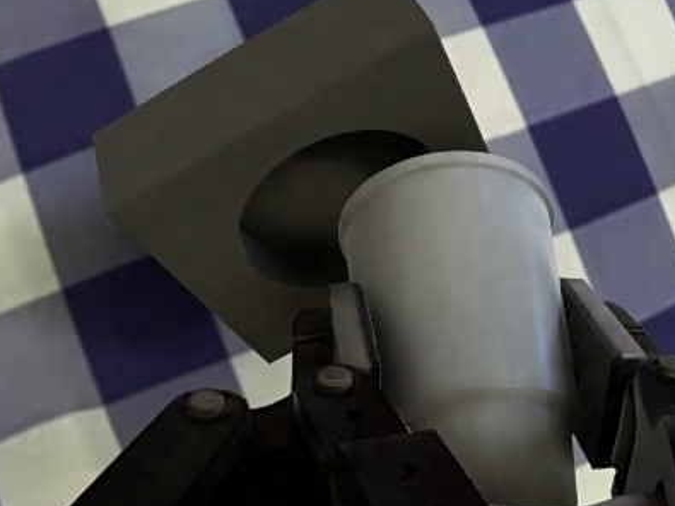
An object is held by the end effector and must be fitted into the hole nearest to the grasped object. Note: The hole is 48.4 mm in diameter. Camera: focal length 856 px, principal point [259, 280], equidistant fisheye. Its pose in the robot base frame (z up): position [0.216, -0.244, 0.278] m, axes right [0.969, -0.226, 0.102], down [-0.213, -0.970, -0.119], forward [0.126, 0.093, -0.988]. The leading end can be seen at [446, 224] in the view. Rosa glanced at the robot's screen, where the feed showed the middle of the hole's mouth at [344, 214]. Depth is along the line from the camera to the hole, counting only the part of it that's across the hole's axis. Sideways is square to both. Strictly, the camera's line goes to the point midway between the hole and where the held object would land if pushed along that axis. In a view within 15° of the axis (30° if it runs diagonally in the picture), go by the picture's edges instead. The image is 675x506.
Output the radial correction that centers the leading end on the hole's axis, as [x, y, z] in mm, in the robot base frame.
[-17.0, -4.6, -6.9]
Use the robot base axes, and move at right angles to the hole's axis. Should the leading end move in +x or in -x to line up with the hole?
-x
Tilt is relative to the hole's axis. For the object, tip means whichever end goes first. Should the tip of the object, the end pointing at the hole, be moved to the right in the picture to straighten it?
No
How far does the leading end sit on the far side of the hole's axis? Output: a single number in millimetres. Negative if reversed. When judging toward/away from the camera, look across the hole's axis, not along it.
-1.3
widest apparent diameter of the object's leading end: 213 px
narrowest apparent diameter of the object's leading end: 133 px
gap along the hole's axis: 15.9 mm
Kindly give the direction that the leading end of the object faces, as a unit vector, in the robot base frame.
[0.26, 0.85, -0.46]
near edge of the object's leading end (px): [418, 155]
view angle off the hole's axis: 49.3 degrees
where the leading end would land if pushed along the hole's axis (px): [418, 173]
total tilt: 15.9 degrees
